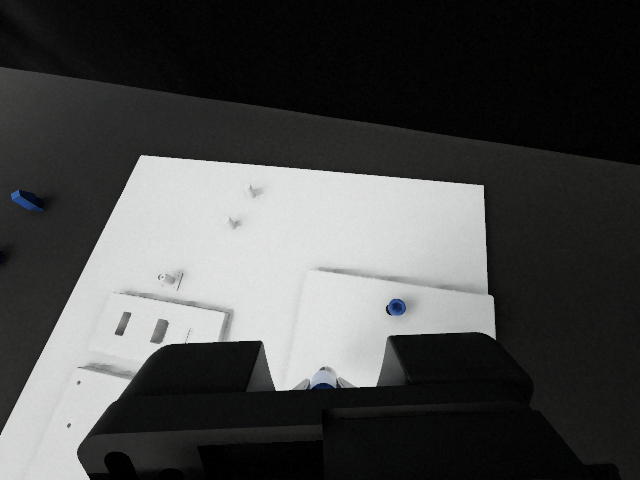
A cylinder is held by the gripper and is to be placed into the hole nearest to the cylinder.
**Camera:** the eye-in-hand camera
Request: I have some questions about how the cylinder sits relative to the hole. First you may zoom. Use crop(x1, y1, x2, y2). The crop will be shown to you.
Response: crop(280, 320, 380, 420)
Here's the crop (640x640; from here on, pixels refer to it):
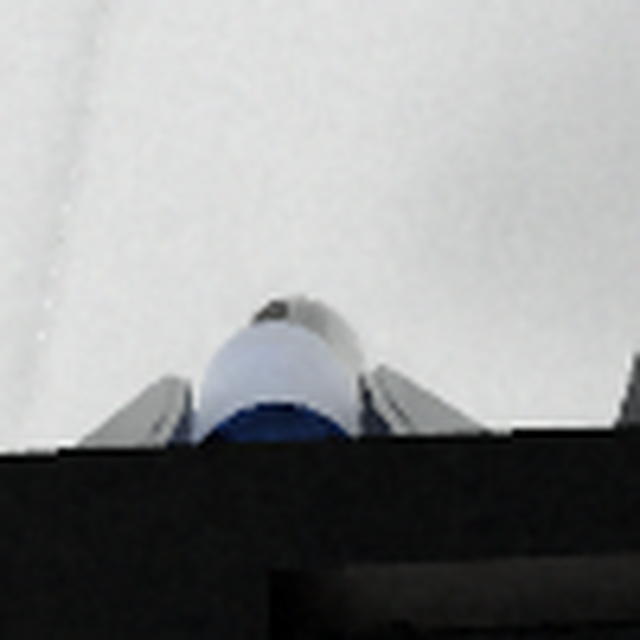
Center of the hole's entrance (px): [297, 375]
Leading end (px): [277, 406]
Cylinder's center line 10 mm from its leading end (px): [278, 424]
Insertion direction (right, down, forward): [0.10, 0.37, 0.92]
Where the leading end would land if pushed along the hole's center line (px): [301, 374]
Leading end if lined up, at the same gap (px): [272, 407]

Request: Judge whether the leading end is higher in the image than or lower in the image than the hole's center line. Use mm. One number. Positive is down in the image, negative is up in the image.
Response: 0
